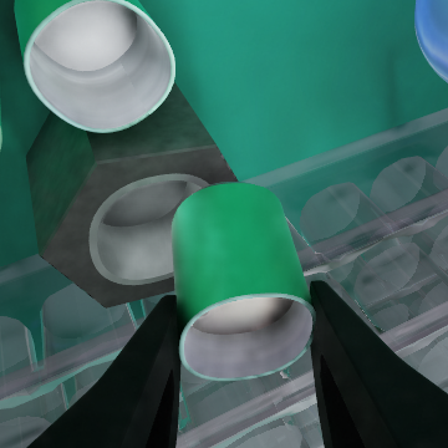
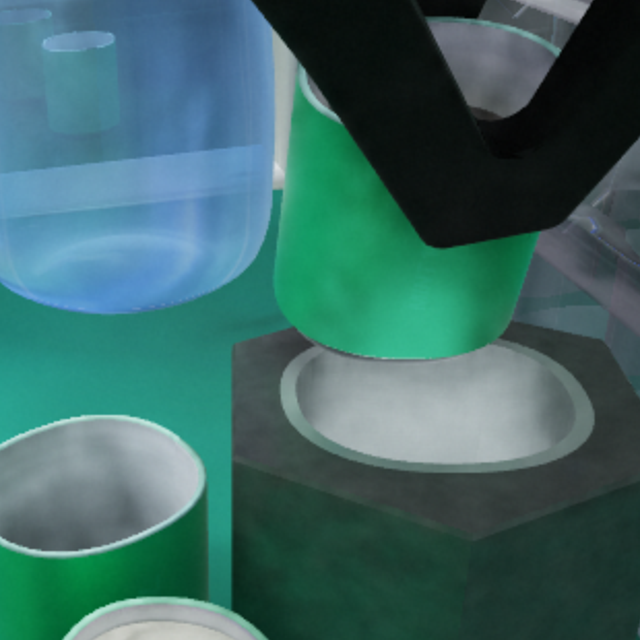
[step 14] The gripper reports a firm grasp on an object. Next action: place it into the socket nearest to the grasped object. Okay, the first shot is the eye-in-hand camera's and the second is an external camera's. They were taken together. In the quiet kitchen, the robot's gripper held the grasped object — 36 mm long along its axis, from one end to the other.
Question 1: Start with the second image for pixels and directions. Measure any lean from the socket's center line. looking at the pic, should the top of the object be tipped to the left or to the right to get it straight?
left
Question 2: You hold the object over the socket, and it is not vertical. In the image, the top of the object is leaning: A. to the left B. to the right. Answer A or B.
B
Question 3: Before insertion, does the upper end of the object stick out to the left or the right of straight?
right
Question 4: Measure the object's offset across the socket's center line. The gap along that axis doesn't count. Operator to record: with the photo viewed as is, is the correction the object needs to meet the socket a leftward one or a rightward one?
Rightward
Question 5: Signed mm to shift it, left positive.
-6 mm
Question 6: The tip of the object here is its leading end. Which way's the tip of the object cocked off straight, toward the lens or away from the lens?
Away
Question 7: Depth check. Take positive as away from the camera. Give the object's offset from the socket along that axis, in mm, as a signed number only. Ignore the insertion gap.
+16
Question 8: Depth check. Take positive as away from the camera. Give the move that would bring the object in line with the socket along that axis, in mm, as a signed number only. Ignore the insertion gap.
-16
